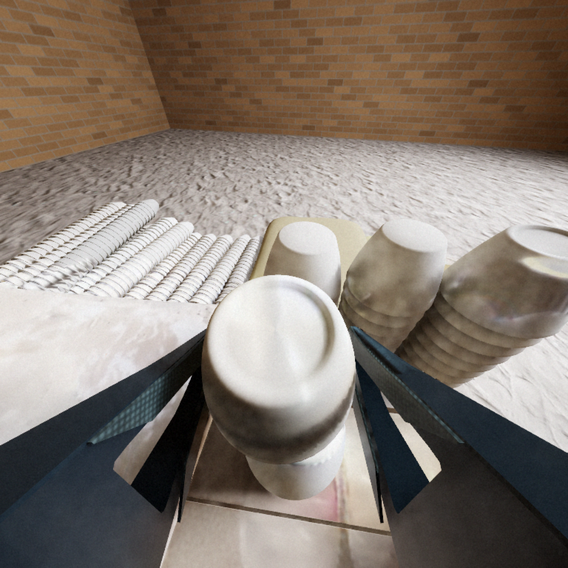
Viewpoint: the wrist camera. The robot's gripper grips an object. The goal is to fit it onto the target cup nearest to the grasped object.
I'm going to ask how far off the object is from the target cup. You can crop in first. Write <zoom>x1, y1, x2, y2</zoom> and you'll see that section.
<zoom>150, 190, 440, 480</zoom>
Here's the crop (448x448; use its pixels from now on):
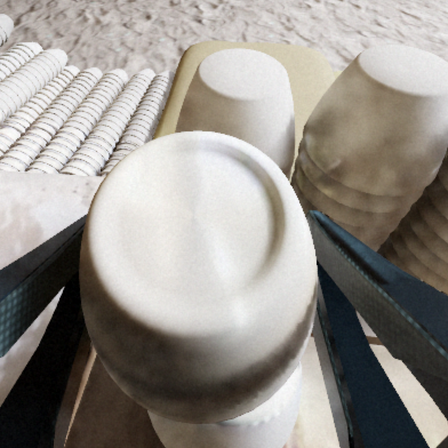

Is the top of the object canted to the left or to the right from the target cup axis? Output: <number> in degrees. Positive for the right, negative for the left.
-1

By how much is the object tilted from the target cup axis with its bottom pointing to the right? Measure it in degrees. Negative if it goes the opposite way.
+1

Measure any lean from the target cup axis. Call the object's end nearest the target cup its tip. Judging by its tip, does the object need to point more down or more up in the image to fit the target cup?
down

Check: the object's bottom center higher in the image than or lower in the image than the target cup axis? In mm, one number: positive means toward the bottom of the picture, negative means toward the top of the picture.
-13.0

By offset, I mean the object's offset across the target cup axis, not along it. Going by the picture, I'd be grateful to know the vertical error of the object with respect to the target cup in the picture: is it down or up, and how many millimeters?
Up, 13.0 mm
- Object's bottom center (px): (201, 276)
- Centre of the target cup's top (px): (227, 341)
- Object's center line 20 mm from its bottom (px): (198, 256)
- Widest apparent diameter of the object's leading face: 242 px
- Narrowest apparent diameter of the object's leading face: 223 px
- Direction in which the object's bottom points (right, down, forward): [0.02, 0.60, 0.80]

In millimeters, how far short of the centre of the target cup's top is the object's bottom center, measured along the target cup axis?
Can't tell exactly when looking along the axis: probably 16 to 30 mm. A side view would settle it.
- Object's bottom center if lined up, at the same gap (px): (232, 322)
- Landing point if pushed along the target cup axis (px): (202, 300)
